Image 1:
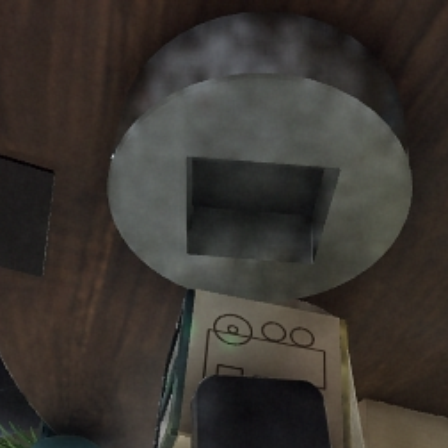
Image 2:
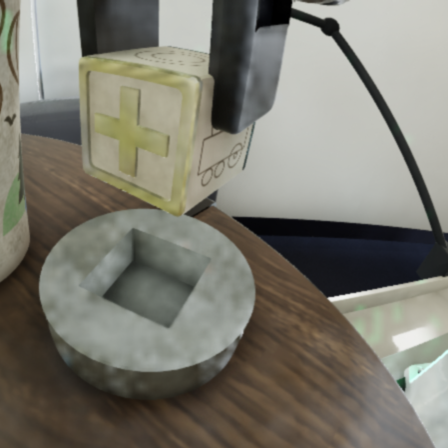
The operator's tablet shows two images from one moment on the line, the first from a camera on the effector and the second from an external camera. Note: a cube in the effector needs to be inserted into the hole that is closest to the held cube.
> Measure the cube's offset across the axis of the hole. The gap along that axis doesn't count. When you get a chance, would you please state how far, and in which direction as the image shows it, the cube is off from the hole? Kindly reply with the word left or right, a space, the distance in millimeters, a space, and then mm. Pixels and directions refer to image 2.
right 3.3 mm
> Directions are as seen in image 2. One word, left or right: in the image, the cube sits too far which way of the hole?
right
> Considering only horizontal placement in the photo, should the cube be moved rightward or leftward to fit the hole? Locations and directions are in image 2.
It should be moved leftward.
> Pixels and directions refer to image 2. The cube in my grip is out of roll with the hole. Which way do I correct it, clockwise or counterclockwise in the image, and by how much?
Counterclockwise, by 10°.
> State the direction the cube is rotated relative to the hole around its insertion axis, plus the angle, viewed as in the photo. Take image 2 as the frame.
clockwise, 10°
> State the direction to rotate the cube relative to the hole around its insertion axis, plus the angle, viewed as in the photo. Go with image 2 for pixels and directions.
counterclockwise, 10°
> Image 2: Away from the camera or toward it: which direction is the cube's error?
Toward the camera.
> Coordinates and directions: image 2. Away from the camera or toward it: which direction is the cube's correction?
Away from the camera.
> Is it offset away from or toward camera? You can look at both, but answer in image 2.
Toward
